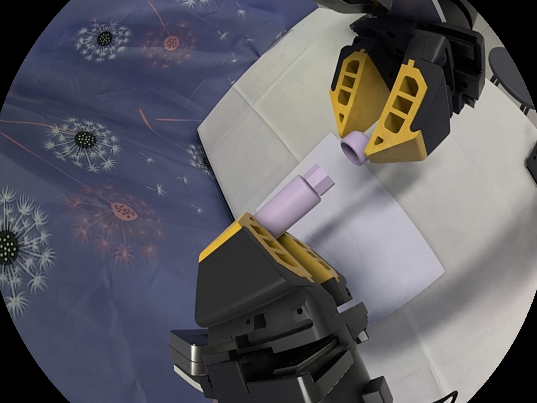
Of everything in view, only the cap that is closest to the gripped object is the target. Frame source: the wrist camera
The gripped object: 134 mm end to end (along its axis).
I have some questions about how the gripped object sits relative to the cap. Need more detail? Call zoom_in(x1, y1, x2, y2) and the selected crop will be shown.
zoom_in(230, 90, 400, 260)
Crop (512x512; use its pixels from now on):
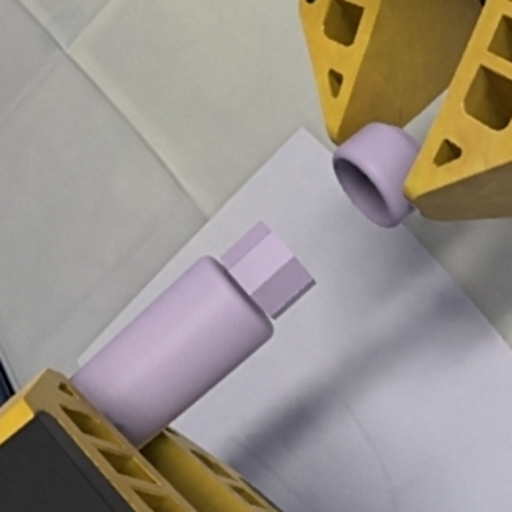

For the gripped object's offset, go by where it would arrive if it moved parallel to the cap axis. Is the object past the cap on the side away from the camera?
No

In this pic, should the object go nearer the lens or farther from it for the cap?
Farther

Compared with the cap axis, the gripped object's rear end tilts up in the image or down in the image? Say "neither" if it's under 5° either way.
neither

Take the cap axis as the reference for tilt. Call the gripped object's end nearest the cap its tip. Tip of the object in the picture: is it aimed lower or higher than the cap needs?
higher

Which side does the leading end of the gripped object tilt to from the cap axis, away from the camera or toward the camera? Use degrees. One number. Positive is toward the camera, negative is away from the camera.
9.8

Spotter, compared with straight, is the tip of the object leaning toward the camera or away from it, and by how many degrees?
Toward the camera, 9.8°
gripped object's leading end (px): (289, 251)
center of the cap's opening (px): (361, 192)
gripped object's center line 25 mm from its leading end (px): (197, 333)
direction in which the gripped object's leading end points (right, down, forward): [0.70, -0.65, -0.29]
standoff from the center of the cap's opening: 23.3 mm
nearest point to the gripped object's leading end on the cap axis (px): (282, 256)
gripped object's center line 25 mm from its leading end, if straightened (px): (191, 329)
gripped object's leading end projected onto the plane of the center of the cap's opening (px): (373, 183)
